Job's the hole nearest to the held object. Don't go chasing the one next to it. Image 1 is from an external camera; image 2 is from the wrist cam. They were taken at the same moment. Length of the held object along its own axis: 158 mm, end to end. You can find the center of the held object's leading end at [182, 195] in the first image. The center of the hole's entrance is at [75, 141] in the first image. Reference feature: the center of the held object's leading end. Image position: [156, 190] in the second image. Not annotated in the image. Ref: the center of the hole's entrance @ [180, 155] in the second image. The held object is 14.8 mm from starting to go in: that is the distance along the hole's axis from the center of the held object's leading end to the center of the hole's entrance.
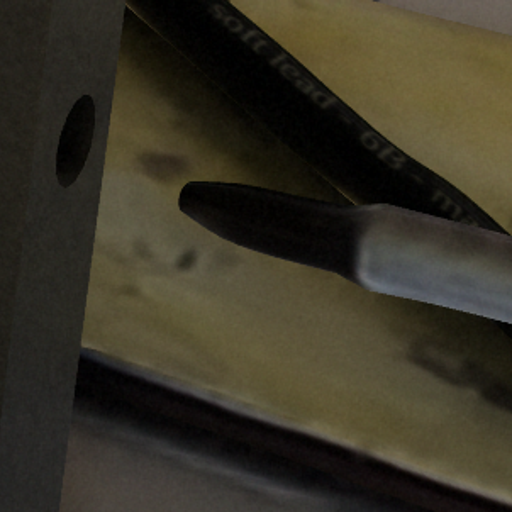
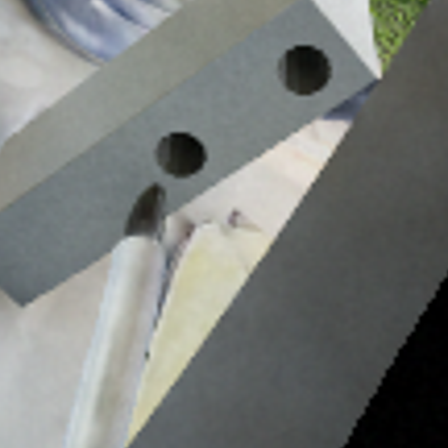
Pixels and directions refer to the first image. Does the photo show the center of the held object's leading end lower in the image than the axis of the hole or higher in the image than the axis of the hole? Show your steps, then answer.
Leading end at [182, 195], hole at [75, 141]
Gap along the axis ≈ 14.8 mm
Pushed straight in, it lands at [64, 163]
Its miss has a component of 23.8 px toward the bottom of the picture
Scale that way ≈ 8.69 px/mm
Offset = 23.8 / 8.69 = 2.7 mm
Answer: Lower

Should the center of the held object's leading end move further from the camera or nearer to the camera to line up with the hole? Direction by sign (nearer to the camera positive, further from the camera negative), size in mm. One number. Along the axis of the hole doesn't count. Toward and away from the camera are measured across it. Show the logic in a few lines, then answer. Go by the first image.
The first image: leading end at [182, 195], hole at [75, 141]
The second image: leading end at [156, 190], hole at [180, 155]
Let g be the gap along the axis, d the offset away from the first image's camera, and s the offset downward in the first image
s ≈ 2.7 mm
In the first image it looks 13.4 mm out along the axis: 0.94 g + 0.33 d = 13.4
In the second image it looks 7.8 mm out along the axis: 0.54 g + 0.74 d + 0.4 s = 7.8
Solving: g = 14.9 mm, d = -1.8 mm
Answer: -1.8
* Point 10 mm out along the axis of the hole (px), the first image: [154, 163]
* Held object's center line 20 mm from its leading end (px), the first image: [344, 240]
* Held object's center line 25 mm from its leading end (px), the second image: [136, 265]
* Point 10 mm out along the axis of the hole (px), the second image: [174, 181]
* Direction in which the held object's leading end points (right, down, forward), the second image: [0.18, -0.44, 0.88]
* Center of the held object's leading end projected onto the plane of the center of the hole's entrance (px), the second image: [165, 151]
